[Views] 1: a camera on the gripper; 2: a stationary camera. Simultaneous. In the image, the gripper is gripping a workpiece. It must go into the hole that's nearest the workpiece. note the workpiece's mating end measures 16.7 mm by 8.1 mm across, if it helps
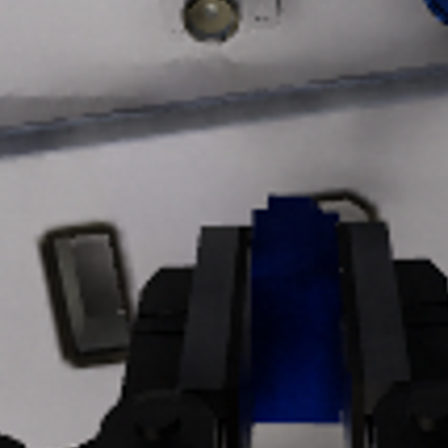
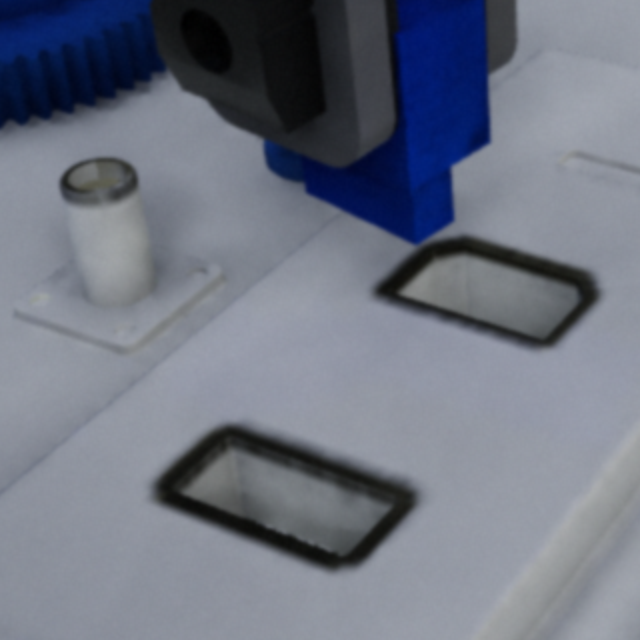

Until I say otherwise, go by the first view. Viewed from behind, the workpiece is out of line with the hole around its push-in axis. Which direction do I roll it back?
Counterclockwise

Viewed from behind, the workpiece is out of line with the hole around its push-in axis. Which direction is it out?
Clockwise

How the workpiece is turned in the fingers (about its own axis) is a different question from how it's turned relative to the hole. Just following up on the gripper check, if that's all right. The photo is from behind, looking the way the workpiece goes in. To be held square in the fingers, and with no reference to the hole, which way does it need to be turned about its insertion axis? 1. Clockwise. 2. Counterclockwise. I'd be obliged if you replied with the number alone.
2

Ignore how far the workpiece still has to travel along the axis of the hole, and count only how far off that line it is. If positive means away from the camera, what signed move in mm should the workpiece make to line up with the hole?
+9.1 mm

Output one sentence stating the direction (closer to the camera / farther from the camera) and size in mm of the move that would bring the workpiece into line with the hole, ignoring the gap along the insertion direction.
Move it 9.1 mm farther from the camera.

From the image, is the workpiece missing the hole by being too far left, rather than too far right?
Yes
